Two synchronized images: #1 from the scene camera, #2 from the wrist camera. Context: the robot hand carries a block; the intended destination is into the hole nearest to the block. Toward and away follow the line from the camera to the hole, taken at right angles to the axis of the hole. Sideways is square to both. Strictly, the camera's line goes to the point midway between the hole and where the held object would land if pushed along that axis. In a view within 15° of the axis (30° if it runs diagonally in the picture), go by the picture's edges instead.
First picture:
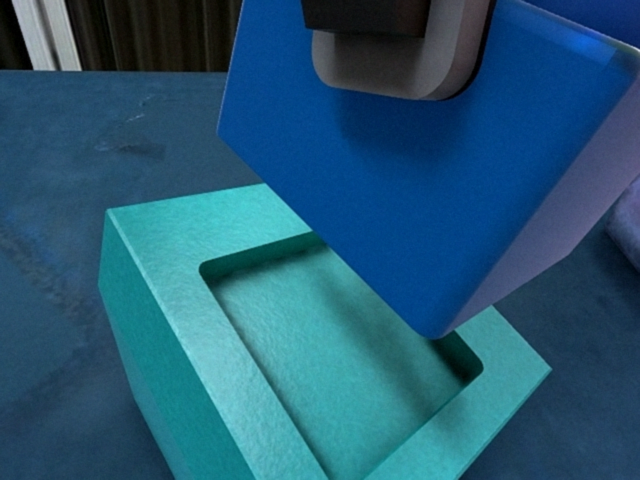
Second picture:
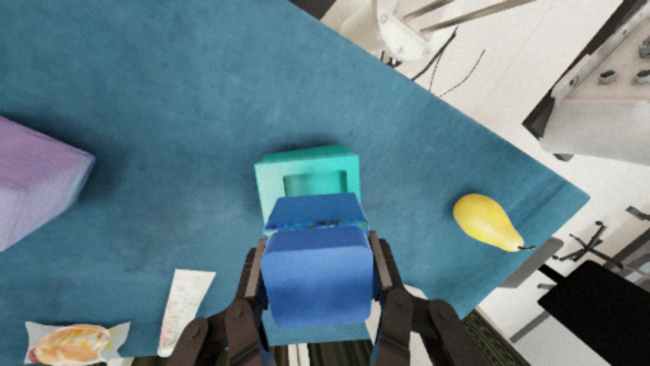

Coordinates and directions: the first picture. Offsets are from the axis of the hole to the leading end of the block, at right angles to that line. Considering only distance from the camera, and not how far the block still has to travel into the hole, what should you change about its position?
Move it closer to the camera

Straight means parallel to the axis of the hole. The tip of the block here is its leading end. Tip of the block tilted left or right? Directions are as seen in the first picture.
Right

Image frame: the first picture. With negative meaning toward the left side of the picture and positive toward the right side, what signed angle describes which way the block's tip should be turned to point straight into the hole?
-7°

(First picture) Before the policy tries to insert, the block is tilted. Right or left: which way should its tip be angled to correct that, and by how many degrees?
Left, 7 degrees

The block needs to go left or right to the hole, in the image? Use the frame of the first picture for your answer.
Right

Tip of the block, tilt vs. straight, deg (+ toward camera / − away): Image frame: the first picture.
4°

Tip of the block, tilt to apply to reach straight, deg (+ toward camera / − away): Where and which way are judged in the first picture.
-4°

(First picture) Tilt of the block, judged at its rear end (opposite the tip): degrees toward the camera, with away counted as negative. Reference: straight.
-4°
